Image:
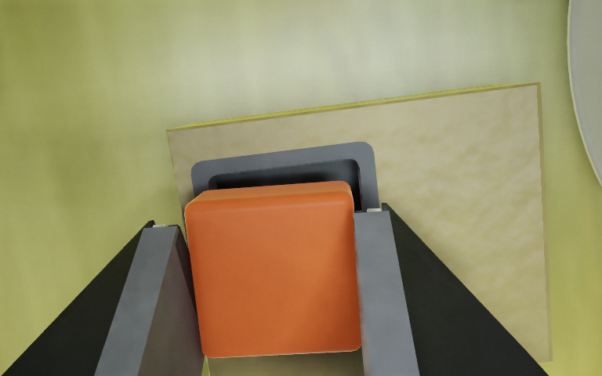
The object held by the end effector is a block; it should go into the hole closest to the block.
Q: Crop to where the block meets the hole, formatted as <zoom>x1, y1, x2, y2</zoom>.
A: <zoom>160, 6, 530, 376</zoom>
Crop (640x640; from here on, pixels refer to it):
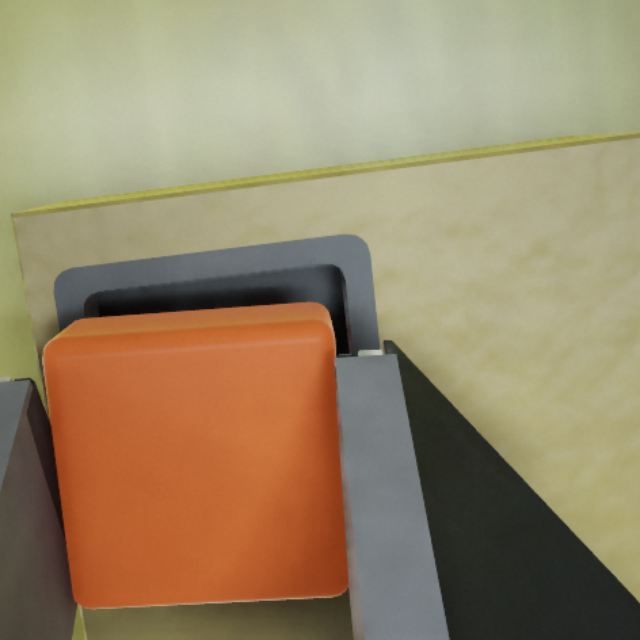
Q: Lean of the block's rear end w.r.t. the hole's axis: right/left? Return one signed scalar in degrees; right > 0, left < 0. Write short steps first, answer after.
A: Leading end at x=209, y=432
10 mm back along its center line: x=201, y=460
If it were straight, that would be at x=202, y=460
The difference has a component of 1.7 px left
At about 9.03 px/mm, that's 1.7 / 9.03 = 0.2 mm
Its rear end leans asin(0.2 / 10) = 1° that way, so its leading end points right
So: -1
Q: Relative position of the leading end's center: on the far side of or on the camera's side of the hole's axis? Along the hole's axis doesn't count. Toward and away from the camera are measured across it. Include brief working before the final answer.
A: Leading end at x=209, y=432, hole at x=228, y=405
Gap along the axis ≈ 7.4 mm
Pushed straight in, it lands at x=213, y=414
Its miss has a component of 11.9 px away from the camera
Scale that way ≈ 7.39 px/mm
Offset = 11.9 / 7.39 = 1.6 mm
So: Far side
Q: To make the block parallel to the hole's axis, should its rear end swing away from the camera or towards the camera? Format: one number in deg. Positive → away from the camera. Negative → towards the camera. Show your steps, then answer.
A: If it were straight, the block would be seen about 19° from end-on
It's seen about 19° from end-on
Its rear end leans 19 - 19 = 0°
So: 0
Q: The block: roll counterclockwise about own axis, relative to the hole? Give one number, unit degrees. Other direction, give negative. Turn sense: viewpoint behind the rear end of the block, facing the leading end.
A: -3
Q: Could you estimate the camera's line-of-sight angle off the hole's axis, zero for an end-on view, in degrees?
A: 17
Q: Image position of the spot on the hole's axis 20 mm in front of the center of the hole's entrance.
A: x=218, y=457
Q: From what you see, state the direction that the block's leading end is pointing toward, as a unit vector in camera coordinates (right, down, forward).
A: [0.05, -0.18, 0.98]
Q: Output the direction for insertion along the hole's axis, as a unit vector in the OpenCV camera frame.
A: [0.03, -0.18, 0.98]
